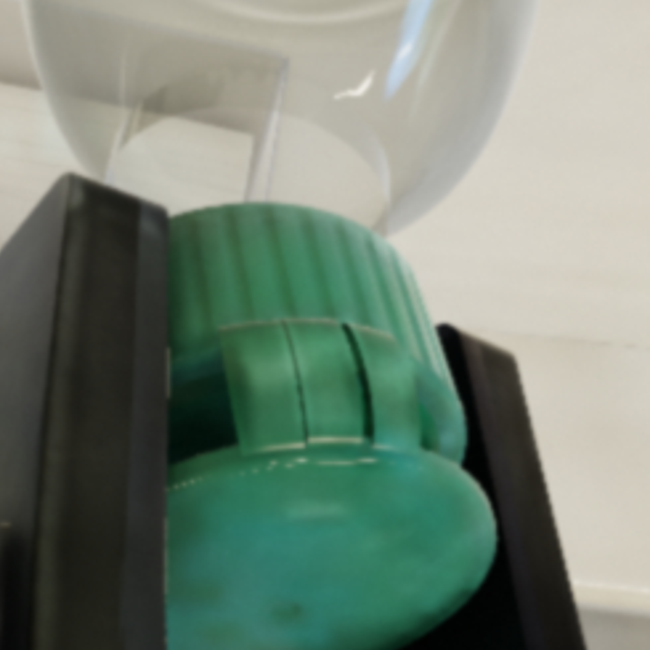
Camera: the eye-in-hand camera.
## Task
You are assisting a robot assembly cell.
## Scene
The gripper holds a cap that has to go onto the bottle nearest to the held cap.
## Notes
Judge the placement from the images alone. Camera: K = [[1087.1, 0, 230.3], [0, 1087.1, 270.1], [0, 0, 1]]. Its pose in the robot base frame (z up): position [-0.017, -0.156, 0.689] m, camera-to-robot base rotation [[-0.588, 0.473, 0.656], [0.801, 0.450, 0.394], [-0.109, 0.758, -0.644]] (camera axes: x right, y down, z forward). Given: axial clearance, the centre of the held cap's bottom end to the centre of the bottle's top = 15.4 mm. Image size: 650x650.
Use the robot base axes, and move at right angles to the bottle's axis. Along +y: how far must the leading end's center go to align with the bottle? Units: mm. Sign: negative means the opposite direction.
-2
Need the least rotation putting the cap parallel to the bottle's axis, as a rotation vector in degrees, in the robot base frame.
[9, 12, 0]
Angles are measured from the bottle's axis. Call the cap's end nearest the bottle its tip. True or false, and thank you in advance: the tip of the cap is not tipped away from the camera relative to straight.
False
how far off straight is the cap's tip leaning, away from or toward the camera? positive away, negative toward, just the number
+6.0°
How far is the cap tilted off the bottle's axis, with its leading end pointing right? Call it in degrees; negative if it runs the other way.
-13.7
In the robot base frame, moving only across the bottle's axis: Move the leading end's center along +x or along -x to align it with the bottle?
-x
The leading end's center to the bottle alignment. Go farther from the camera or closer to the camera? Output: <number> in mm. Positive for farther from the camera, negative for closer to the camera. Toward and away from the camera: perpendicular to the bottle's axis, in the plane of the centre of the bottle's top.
-3
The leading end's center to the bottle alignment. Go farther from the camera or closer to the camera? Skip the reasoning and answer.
closer
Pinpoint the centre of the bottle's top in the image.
(249, 179)
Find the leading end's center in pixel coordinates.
(233, 347)
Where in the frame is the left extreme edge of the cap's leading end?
(35, 355)
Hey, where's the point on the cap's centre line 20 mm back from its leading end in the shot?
(277, 582)
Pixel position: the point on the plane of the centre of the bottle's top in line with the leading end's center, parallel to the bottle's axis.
(252, 202)
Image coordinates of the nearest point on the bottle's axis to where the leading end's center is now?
(229, 324)
